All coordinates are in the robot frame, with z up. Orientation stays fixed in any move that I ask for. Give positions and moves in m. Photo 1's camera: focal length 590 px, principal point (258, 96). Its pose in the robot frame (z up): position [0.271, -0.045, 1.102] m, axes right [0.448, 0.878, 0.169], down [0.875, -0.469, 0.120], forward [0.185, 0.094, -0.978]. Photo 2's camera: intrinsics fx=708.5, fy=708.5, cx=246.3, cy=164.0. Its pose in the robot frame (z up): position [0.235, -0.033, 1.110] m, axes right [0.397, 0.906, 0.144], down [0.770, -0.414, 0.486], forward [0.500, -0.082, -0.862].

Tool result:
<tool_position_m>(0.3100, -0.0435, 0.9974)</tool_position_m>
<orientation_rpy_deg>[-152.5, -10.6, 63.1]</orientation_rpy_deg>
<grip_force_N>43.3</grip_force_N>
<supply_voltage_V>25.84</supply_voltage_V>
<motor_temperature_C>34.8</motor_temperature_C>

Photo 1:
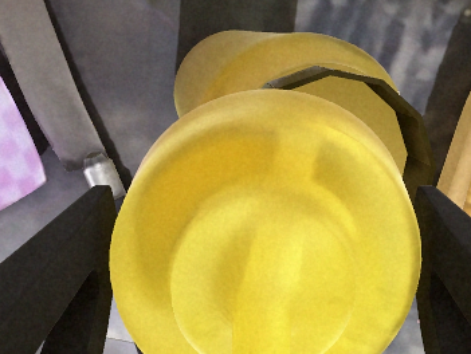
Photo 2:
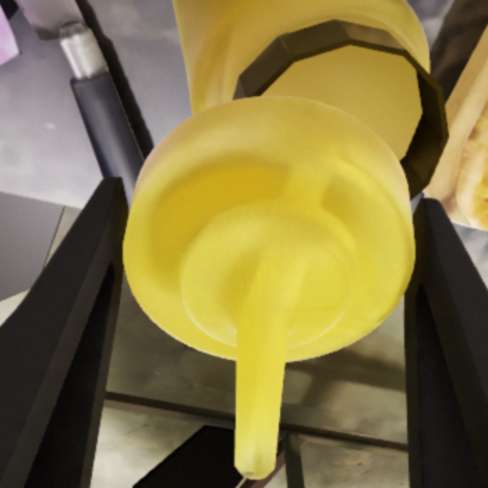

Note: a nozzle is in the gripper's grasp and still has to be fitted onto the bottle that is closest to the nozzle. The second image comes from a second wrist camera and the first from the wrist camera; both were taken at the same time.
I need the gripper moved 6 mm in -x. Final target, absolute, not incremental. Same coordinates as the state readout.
(0.3040, -0.0435, 0.9974)
